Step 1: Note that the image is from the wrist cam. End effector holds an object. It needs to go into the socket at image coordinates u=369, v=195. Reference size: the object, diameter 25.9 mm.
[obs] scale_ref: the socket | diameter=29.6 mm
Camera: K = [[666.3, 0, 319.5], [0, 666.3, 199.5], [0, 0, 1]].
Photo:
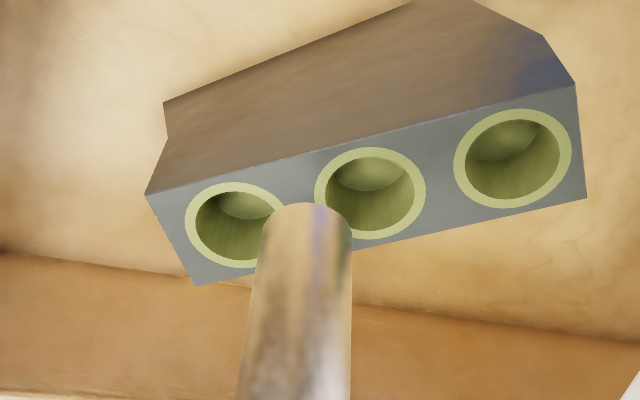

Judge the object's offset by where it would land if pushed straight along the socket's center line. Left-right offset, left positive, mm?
19 mm

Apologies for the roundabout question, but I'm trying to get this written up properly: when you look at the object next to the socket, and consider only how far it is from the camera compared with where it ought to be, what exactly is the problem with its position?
It's too close to the camera

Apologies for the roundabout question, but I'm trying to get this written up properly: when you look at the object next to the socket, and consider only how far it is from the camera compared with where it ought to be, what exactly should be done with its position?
Move it farther from the camera

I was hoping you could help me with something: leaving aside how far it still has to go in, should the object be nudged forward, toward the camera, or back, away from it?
back

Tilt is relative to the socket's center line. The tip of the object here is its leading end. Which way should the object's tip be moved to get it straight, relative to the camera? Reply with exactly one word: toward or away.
away
